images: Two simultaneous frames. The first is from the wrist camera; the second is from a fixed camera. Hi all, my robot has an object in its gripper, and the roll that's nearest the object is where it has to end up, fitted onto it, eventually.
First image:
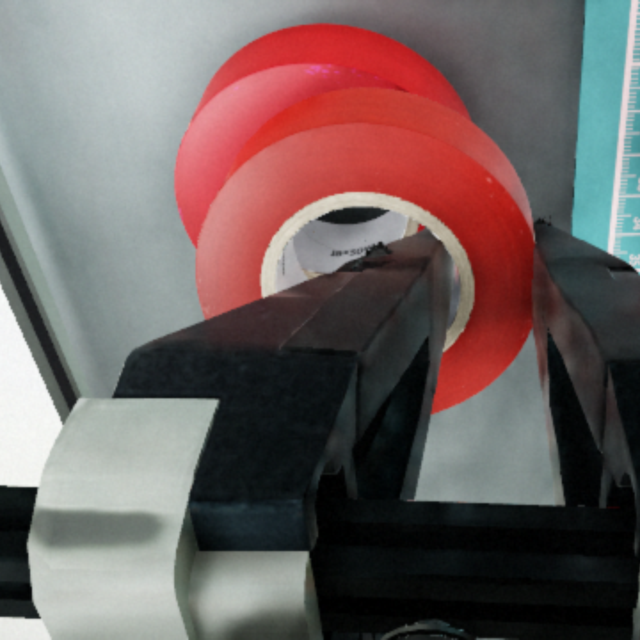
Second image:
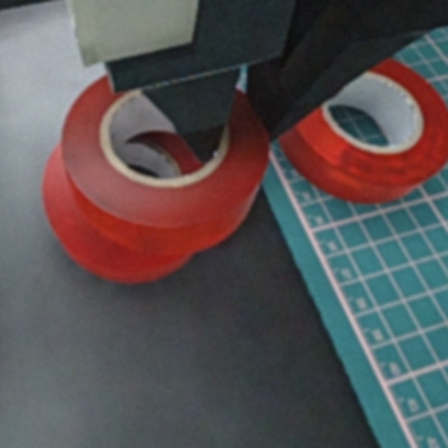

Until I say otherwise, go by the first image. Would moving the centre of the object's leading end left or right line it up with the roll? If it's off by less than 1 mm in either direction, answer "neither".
left

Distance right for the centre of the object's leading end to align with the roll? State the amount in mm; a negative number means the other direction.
-10.3

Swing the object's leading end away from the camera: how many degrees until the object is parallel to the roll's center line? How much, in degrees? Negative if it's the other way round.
-8

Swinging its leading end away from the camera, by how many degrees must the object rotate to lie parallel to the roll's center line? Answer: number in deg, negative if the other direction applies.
-8
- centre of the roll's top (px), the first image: x=328, y=209
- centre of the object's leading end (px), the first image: x=377, y=240
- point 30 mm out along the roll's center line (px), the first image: x=307, y=305
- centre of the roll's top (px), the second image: x=130, y=181
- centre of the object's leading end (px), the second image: x=162, y=168
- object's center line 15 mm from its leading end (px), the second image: x=164, y=139
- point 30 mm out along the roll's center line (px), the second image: x=130, y=135
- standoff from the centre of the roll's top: 8.3 mm
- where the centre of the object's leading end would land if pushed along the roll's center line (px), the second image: x=160, y=179
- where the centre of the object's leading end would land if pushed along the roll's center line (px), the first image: x=380, y=216
